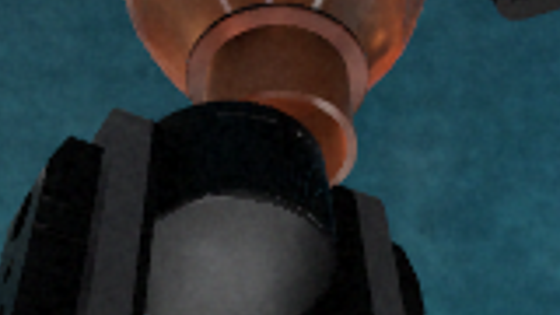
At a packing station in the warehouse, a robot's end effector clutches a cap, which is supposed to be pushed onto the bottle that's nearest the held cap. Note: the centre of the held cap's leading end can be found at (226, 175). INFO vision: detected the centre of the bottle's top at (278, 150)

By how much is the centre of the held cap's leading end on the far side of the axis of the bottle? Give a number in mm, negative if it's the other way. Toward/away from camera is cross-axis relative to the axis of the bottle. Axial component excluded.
-3

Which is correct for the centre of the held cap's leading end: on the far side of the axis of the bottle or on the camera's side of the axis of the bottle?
Camera's side

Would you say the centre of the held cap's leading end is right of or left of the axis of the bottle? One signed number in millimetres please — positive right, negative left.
-8

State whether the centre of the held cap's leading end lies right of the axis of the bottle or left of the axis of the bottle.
Left

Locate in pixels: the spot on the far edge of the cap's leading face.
(226, 243)

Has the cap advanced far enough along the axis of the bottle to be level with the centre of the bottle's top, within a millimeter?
No

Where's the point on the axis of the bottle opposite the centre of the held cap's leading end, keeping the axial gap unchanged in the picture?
(279, 191)

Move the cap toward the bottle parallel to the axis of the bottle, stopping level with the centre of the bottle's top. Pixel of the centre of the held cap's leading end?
(228, 134)
